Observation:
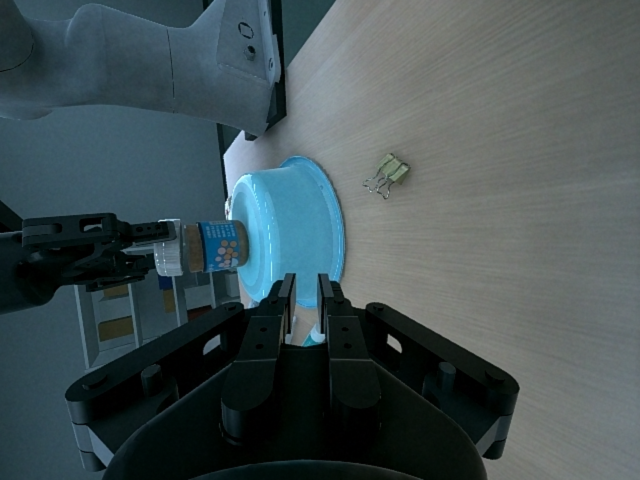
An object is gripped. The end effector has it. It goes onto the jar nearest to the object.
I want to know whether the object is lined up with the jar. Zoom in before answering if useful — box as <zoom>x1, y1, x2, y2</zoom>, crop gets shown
<zoom>120, 210, 220, 310</zoom>
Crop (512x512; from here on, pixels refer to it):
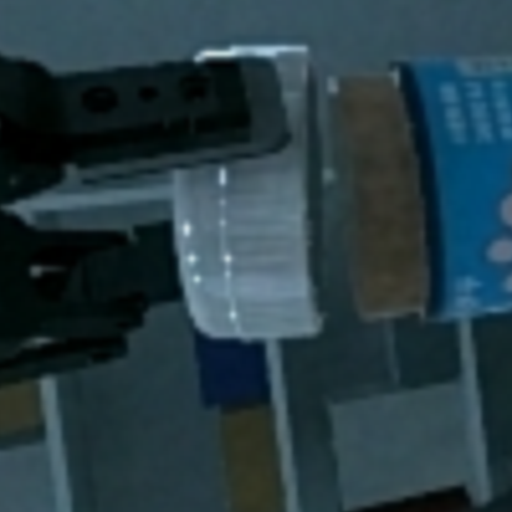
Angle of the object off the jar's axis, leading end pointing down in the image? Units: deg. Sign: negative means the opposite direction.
4
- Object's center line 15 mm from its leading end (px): (243, 193)
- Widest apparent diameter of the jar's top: 247 px
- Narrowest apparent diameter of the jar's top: 19 px
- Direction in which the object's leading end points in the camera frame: [0.89, -0.03, 0.46]
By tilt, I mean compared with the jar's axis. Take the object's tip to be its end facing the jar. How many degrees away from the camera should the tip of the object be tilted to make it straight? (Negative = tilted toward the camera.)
6°
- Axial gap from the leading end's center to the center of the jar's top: 6.5 mm
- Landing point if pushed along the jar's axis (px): (345, 187)
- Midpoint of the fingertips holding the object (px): (298, 176)
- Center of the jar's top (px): (345, 198)
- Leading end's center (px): (315, 190)
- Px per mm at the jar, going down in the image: 4.0
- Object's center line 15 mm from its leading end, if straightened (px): (243, 198)
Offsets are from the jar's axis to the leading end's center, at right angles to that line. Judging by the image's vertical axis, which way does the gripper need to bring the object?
Down
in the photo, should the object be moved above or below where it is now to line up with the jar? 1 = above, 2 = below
2
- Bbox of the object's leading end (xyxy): [304, 47, 325, 333]
